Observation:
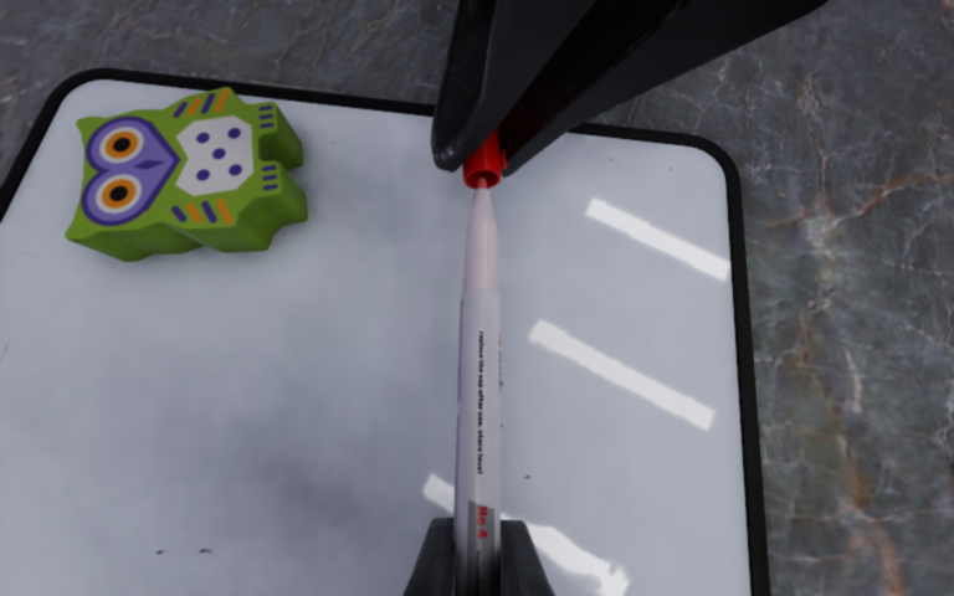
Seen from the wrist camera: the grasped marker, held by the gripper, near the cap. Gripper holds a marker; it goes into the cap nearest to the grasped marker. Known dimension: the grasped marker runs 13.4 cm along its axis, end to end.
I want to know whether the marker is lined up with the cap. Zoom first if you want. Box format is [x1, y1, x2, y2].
[390, 160, 550, 320]
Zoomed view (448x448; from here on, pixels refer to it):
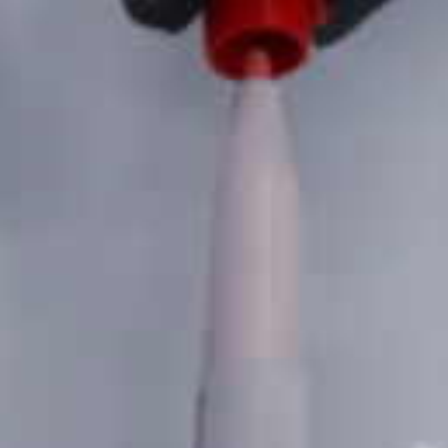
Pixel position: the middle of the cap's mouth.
[258, 54]
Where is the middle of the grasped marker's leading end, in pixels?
[258, 50]
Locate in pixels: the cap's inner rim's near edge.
[256, 29]
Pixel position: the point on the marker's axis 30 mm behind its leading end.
[253, 347]
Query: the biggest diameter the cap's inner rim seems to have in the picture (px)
89 px
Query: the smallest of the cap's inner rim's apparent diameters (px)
49 px
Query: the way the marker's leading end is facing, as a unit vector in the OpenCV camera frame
[0.02, -0.97, 0.25]
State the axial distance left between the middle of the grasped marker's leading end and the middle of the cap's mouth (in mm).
0.9 mm
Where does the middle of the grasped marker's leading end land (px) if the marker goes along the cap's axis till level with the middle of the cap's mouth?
[257, 42]
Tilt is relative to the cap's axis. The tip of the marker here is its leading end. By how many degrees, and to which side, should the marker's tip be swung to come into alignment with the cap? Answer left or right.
5 degrees, left
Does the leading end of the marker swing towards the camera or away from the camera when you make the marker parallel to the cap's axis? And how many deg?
Towards, 1 degree
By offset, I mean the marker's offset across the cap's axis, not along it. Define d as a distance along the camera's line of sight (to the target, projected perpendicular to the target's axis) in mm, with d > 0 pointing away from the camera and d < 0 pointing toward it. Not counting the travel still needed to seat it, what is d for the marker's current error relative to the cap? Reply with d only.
-2.2
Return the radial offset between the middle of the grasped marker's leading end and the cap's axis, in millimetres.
2.2 mm
